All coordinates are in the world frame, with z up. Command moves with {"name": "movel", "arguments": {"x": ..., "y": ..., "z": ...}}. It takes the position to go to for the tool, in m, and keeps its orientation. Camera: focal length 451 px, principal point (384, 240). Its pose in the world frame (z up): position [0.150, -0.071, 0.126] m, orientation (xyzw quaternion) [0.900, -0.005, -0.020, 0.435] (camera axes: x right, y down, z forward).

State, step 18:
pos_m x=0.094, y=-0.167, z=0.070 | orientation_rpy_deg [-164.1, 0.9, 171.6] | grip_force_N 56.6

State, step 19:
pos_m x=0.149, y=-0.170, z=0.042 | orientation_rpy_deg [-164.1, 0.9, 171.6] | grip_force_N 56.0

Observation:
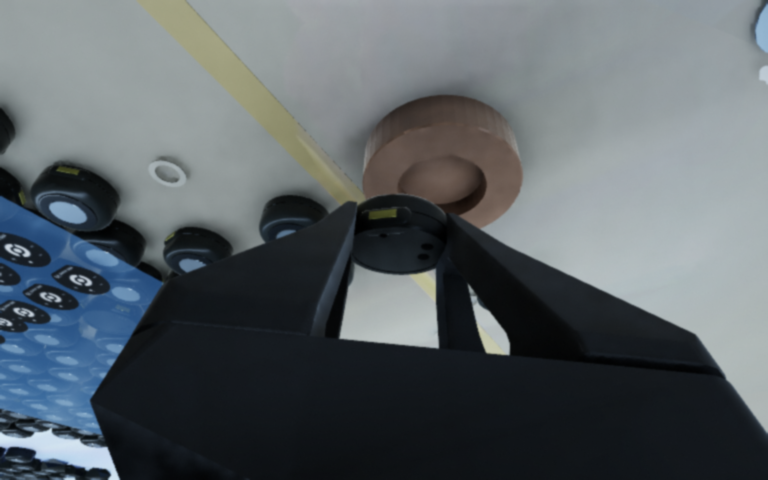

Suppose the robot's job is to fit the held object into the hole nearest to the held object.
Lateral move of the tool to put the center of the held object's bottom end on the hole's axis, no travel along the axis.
{"name": "movel", "arguments": {"x": 0.164, "y": -0.185, "z": 0.042}}
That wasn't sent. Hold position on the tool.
{"name": "movel", "arguments": {"x": 0.149, "y": -0.170, "z": 0.042}}
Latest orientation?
[-164.1, 0.9, 171.6]
